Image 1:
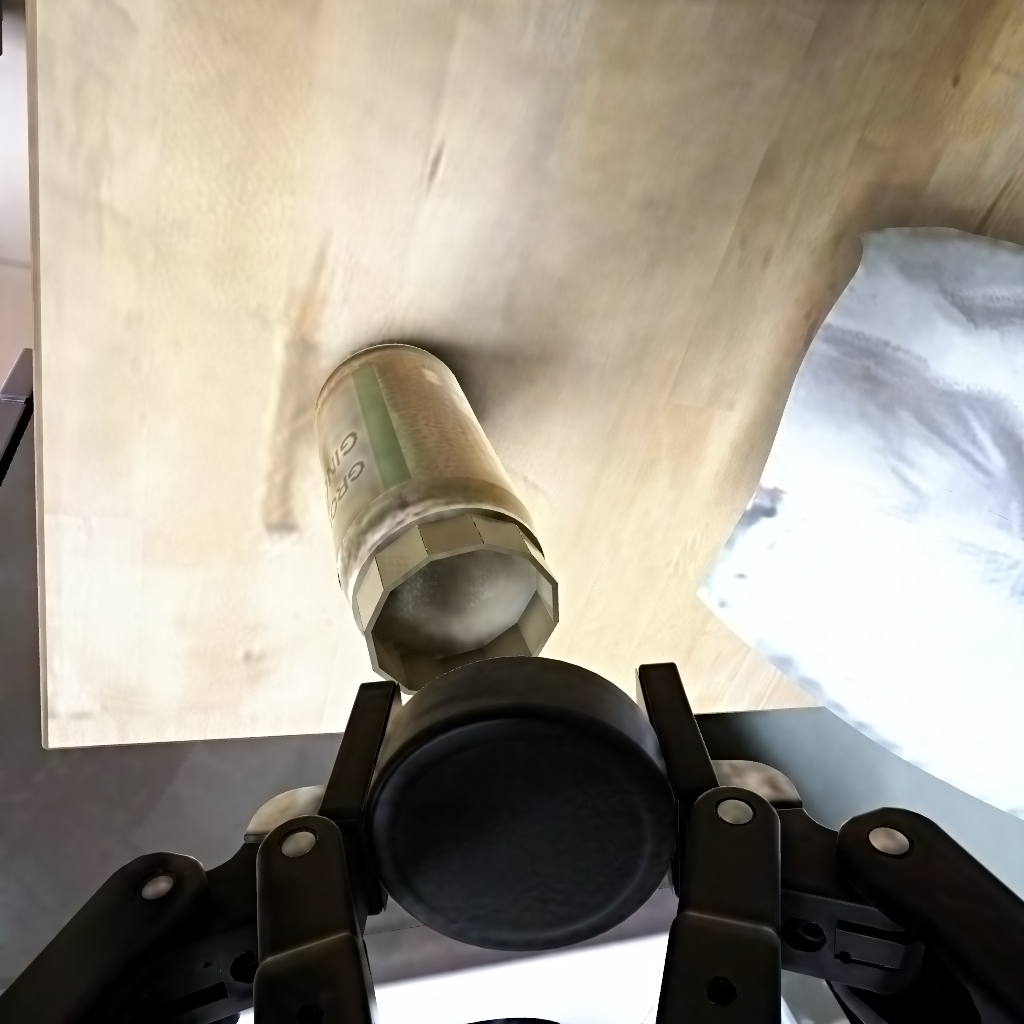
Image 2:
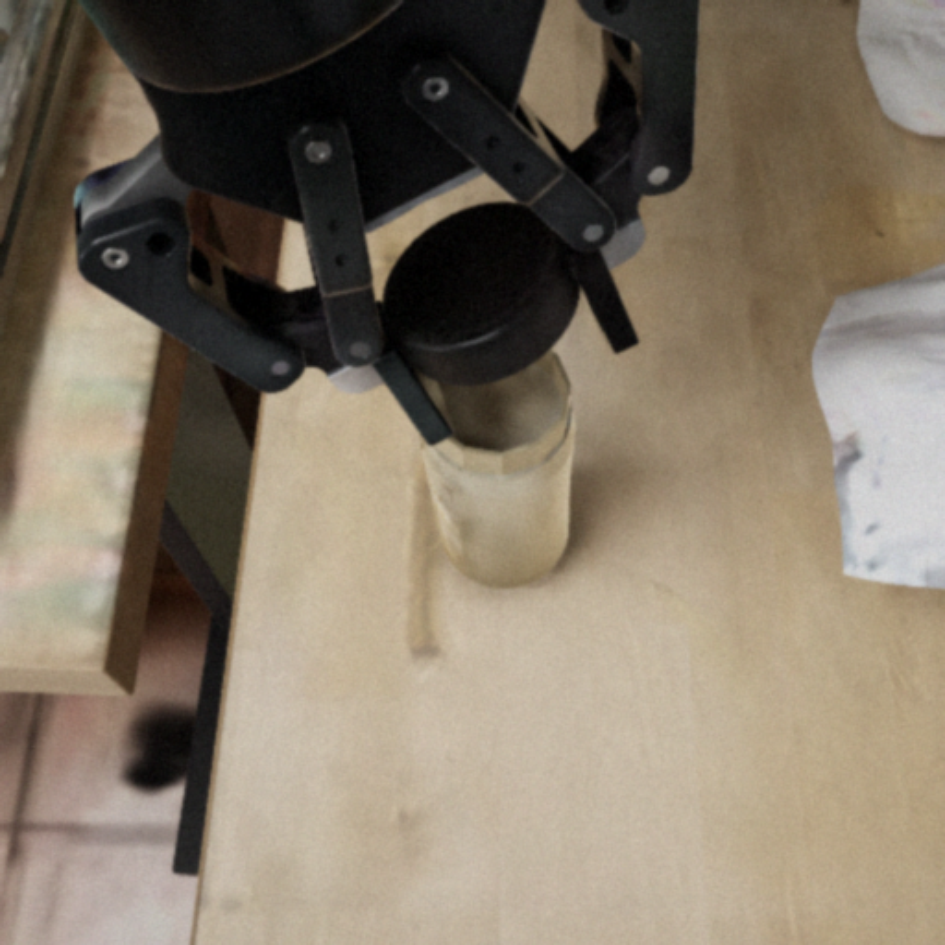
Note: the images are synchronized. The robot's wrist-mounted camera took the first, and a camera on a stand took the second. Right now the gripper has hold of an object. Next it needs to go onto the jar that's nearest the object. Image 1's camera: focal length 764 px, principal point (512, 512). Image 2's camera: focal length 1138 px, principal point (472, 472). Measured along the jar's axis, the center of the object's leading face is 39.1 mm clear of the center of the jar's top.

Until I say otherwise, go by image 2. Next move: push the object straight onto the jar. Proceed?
Not yet. Tilt the object's tail end 20 degrees right and 10 degrees toward the camera, pivoting on its leading end. Then guide it straight on.
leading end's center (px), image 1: (520, 775)
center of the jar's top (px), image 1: (465, 626)
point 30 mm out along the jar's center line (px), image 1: (507, 735)
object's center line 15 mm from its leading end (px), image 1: (520, 841)
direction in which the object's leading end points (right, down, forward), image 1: [0.01, -0.35, 0.94]
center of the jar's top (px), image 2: (496, 390)
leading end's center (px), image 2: (491, 311)
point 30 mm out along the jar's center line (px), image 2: (494, 332)
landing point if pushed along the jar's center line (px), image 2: (494, 389)
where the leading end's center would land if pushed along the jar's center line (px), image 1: (463, 625)
